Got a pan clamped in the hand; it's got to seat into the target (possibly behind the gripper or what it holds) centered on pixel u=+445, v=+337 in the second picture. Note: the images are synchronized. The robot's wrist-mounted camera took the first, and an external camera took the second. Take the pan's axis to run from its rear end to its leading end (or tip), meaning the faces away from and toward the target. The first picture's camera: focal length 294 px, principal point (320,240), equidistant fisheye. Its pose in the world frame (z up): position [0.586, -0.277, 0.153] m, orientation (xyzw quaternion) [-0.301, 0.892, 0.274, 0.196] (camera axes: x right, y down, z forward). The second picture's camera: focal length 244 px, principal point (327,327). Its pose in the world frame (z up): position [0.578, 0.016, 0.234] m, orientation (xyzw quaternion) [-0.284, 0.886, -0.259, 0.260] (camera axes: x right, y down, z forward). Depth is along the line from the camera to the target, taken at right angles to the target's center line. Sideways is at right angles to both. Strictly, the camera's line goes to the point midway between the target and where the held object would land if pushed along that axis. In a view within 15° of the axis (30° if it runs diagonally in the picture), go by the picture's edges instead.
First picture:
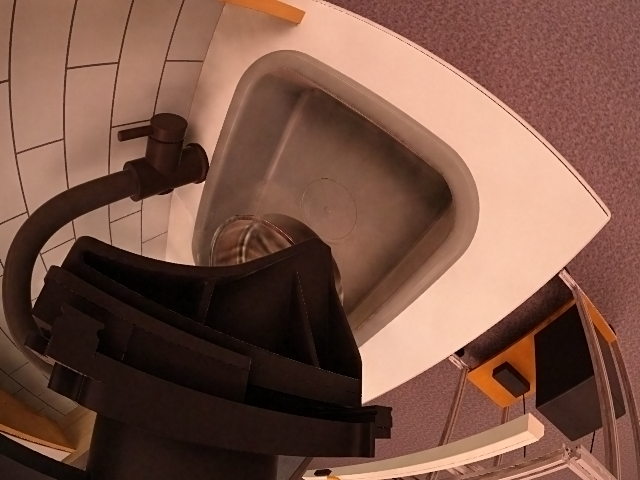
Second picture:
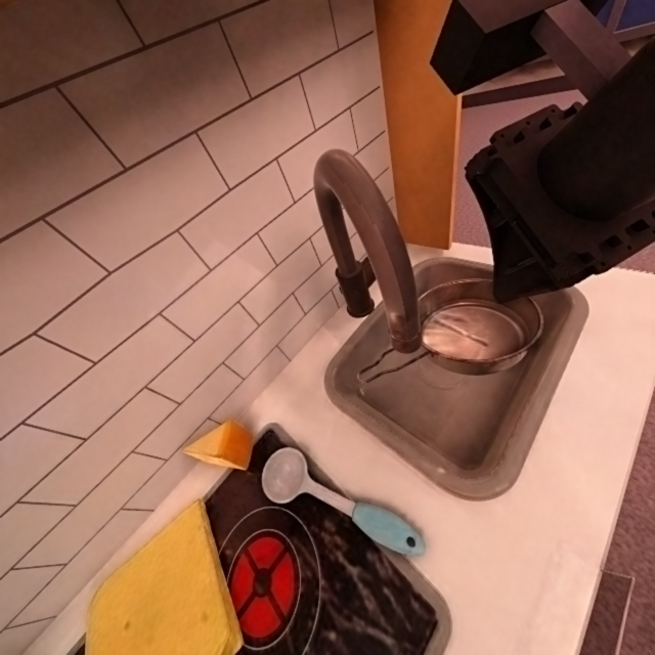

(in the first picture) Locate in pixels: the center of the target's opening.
(281,247)
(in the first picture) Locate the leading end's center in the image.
(288,277)
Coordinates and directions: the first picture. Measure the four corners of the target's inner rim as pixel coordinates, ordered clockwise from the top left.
(257,49), (484,205), (304,376), (192,265)
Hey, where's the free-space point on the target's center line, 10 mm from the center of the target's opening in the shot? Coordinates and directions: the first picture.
(272,252)
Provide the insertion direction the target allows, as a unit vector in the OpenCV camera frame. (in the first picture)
[0.51, -0.37, 0.77]
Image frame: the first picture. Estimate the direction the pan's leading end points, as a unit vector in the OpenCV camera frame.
[0.55, -0.28, 0.78]
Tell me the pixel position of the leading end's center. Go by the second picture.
(467,336)
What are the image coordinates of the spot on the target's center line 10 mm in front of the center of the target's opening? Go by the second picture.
(445,331)
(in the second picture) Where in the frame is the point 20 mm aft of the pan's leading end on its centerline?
(468,321)
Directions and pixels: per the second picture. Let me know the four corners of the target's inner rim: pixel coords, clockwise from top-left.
(425,256), (585,288), (484,502), (320,381)
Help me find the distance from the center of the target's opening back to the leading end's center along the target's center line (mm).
16.5
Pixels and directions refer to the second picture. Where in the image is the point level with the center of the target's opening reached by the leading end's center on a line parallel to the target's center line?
(465,346)
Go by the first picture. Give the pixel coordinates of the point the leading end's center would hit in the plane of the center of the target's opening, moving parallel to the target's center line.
(301,266)
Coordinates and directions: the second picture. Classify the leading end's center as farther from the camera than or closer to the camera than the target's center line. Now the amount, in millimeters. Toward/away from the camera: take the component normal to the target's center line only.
7.3 mm closer
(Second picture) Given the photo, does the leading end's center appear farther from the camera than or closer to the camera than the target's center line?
Closer
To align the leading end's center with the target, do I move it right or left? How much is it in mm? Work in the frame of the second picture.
19.2 mm left
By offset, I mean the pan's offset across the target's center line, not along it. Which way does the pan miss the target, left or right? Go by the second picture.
right
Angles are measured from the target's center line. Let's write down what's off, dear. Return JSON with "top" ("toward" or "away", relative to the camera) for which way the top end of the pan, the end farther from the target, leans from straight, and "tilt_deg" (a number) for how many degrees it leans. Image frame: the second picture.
{"top": "away", "tilt_deg": 4}
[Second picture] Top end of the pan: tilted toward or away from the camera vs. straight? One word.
away
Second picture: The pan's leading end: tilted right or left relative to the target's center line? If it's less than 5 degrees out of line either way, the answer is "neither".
neither
